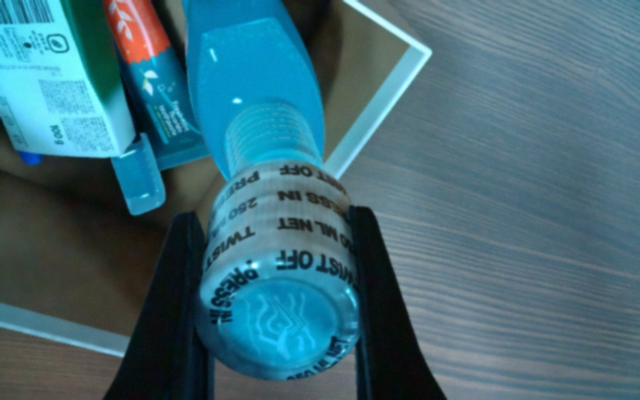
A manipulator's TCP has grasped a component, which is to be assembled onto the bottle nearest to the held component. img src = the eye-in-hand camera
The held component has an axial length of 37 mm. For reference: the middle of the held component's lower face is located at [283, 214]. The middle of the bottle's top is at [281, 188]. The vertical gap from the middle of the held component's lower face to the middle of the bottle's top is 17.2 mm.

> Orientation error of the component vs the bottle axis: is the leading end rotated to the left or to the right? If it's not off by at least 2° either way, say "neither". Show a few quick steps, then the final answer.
Leading end at [283, 214]
30 mm back along its center line: [279, 301]
If it were straight, that would be at [307, 308]
The difference has a component of 24.9 px to the left
At about 5.27 px/mm, that's 24.9 / 5.27 = 4.7 mm
Its tail end leans asin(4.7 / 30) = 9° that way, so its leading end points to the right
Answer: Right
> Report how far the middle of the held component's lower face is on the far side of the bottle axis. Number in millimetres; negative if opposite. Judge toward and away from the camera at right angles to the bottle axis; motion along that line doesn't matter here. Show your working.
Leading end at [283, 214], bottle at [281, 188]
Gap along the axis ≈ 17.2 mm
Pushed straight on, it lands at [272, 173]
Its miss has a component of 16.3 px nearer to the camera
Scale that way ≈ 3.21 px/mm
Offset = 16.3 / 3.21 = 5.1 mm
Answer: -5.1
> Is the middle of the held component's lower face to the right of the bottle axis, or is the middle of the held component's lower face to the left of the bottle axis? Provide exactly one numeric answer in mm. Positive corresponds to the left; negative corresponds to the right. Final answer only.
+1.3
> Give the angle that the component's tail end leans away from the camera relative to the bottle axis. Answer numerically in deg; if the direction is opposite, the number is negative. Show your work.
Leading end at [283, 214]
30 mm back along its center line: [279, 301]
If it were straight, that would be at [307, 308]
The difference has a component of 12.0 px nearer to the camera
At about 3.64 px/mm, that's 12.0 / 3.64 = 3.3 mm
Its tail end leans asin(3.3 / 30) = 6° that way, so its leading end points further from the camera
Answer: -6
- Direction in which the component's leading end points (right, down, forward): [-0.03, -0.53, 0.85]
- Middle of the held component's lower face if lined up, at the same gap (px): [292, 229]
